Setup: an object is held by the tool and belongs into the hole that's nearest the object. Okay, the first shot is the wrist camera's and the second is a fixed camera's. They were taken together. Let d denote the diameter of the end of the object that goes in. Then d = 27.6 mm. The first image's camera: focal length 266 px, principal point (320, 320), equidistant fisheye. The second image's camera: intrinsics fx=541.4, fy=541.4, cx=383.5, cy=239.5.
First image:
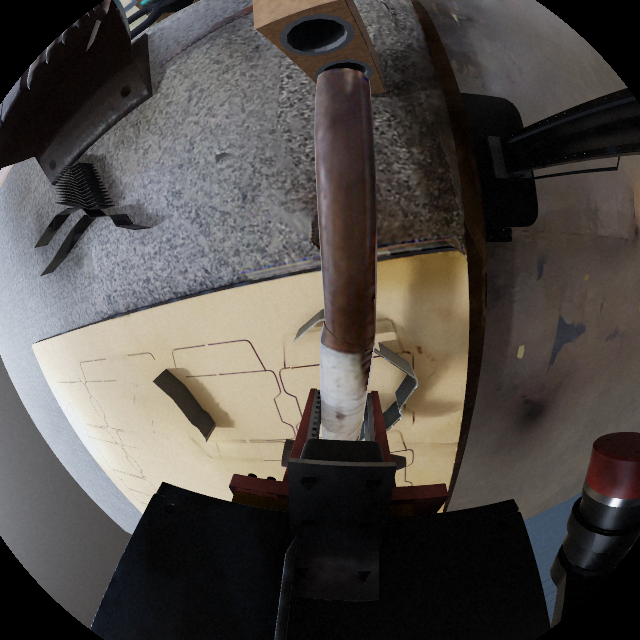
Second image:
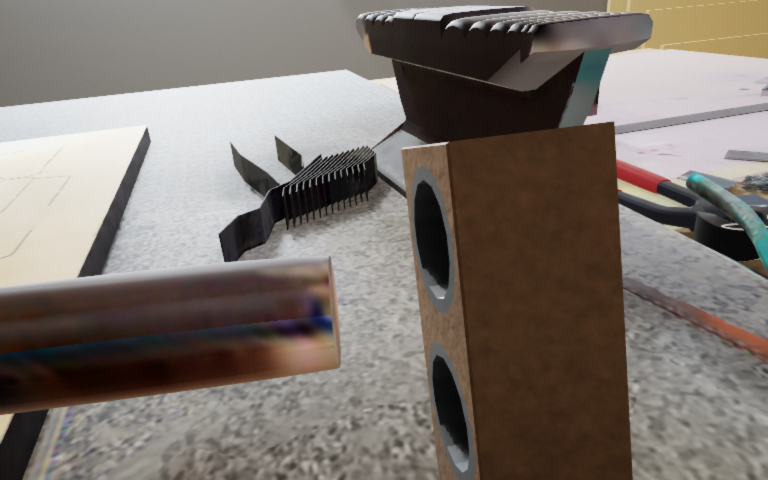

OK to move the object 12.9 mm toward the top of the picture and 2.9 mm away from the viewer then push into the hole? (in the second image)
Not yet. Tilt the object's rear end 3° toward the bottom of the picture and 6° toward the viewer, pivoting on its leading end. Then make that move, and slide it straight in.
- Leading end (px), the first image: (343, 80)
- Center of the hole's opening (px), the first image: (317, 36)
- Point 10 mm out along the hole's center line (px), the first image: (319, 49)
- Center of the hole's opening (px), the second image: (430, 239)
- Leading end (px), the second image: (336, 310)
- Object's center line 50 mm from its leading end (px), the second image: (111, 335)
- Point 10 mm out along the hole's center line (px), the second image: (390, 246)
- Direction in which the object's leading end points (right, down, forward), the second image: [0.99, -0.10, 0.07]
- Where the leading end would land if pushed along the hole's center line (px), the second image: (442, 292)
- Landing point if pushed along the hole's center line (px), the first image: (336, 45)

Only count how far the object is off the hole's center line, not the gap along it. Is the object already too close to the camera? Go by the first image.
No

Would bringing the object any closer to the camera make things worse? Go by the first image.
No

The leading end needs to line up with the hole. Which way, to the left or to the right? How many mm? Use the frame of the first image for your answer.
Left, 8.5 mm

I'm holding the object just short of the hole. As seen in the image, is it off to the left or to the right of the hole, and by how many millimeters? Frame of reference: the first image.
To the right, 8.5 mm
